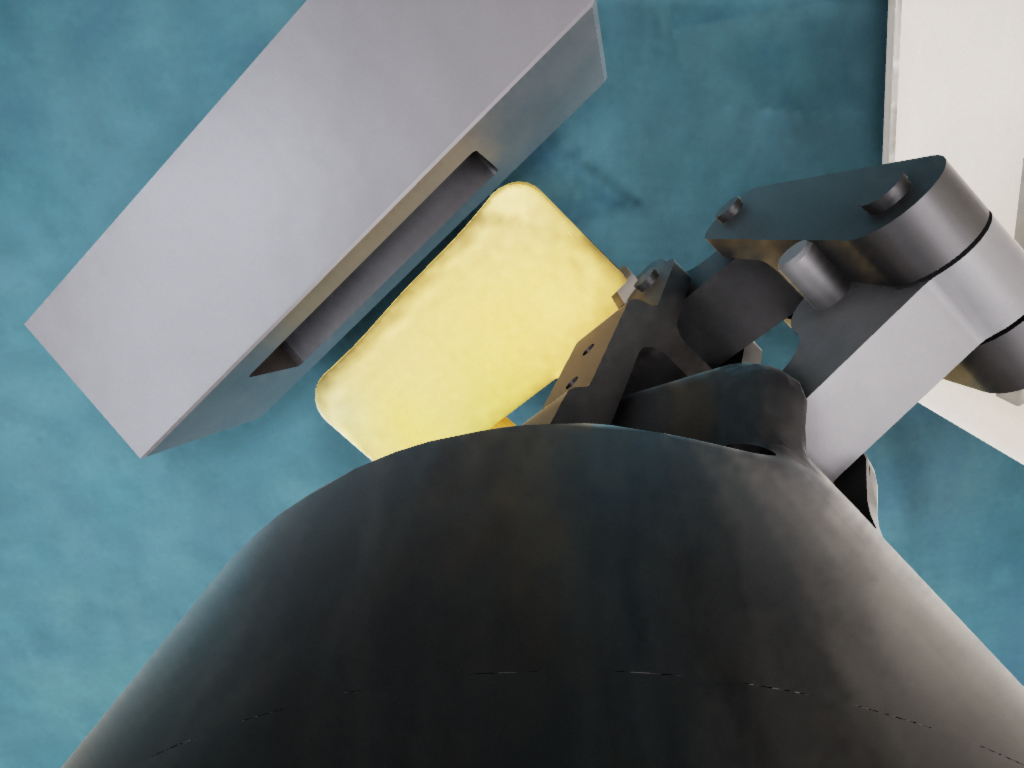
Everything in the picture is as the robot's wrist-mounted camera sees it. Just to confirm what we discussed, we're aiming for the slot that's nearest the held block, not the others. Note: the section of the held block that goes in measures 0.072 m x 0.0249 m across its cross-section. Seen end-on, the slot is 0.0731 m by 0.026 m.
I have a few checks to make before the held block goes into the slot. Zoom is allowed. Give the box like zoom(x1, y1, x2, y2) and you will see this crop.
zoom(100, 0, 590, 490)
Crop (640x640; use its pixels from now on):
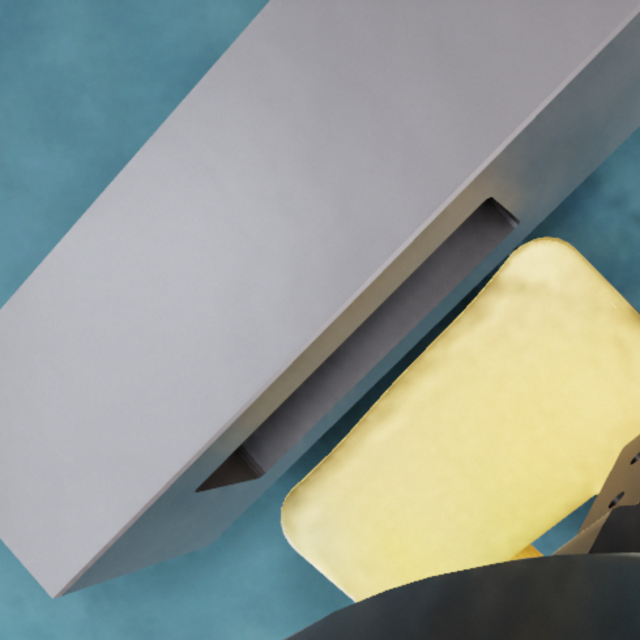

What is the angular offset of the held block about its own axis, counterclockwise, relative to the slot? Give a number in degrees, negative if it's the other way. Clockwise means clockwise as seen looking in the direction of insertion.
0.6

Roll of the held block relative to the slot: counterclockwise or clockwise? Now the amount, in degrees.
counterclockwise, 0.6°

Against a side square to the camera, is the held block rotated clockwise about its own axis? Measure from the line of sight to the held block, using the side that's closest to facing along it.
no

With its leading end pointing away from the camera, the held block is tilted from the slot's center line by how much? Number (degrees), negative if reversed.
-10.8

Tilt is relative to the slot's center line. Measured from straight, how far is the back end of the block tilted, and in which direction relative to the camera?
10.8°, away from the camera

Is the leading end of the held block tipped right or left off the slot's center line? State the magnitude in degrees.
left, 6.0°

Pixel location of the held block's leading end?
[405, 368]

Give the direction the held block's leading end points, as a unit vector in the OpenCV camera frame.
[-0.72, -0.67, -0.17]

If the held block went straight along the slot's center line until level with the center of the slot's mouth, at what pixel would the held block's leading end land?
[378, 338]
